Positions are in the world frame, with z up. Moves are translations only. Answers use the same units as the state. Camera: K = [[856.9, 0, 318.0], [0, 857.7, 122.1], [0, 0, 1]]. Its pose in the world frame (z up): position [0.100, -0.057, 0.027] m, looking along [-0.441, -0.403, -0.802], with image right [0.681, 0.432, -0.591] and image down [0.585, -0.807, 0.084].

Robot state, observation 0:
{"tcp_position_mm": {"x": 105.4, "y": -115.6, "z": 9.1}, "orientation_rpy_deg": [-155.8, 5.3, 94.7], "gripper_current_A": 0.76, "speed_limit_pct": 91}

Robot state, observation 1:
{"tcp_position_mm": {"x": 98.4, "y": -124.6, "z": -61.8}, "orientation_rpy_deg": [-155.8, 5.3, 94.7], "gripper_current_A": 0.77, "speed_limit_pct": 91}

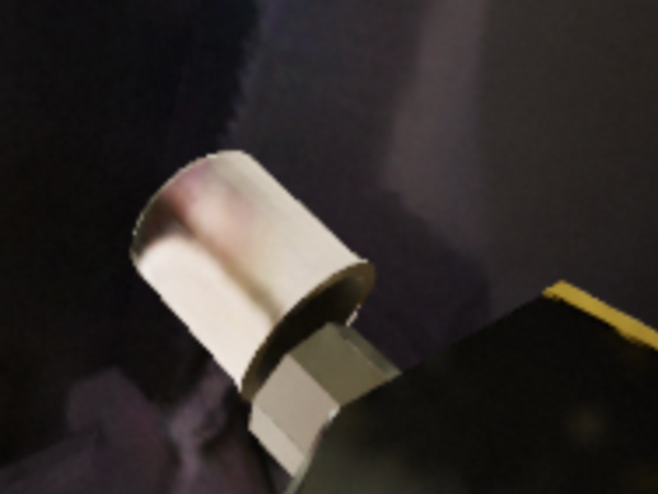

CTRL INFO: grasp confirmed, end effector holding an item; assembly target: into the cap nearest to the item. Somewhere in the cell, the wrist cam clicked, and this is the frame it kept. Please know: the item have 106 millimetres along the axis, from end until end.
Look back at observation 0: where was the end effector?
{"x": 105.4, "y": -115.6, "z": 9.1}

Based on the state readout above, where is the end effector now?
{"x": 98.4, "y": -124.6, "z": -61.8}
